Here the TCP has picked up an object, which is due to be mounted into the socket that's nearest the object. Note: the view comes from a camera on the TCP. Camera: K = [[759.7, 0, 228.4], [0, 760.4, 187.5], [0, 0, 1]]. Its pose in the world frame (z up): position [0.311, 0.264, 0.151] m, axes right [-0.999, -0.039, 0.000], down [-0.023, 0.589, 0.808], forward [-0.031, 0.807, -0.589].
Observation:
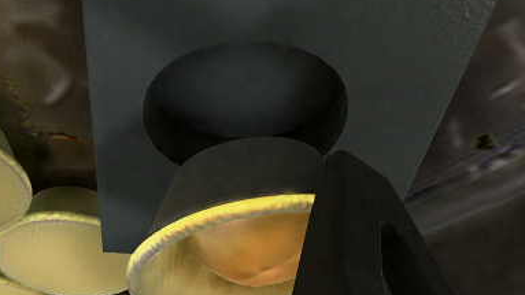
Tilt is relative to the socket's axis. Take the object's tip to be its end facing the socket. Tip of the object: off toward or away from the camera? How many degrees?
Toward, 6°

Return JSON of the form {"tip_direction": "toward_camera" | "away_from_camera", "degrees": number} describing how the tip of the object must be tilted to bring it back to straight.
{"tip_direction": "away_from_camera", "degrees": 6}

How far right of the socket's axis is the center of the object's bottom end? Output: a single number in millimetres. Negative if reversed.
0.2

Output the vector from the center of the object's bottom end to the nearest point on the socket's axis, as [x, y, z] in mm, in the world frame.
[0.2, 0.6, 0.0]

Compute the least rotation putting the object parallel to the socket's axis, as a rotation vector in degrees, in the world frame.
[5, 7, 0]

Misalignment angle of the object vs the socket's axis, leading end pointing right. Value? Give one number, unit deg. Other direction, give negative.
-7

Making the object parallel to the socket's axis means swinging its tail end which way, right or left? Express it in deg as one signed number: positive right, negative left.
-7

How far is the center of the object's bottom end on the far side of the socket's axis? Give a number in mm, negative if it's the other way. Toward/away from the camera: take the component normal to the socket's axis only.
-0.6

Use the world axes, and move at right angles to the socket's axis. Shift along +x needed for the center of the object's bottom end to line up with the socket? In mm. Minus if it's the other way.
0.2

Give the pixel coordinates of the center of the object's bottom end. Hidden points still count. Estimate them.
(248, 177)

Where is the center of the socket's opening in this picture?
(246, 118)

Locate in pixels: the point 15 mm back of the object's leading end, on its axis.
(259, 242)

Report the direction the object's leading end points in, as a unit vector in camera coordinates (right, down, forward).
[-0.12, -0.86, 0.50]

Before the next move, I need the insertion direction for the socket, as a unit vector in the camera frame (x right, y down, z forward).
[0.00, -0.81, 0.59]

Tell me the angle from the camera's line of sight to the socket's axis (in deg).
49

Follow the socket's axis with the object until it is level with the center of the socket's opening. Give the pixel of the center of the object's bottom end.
(247, 116)
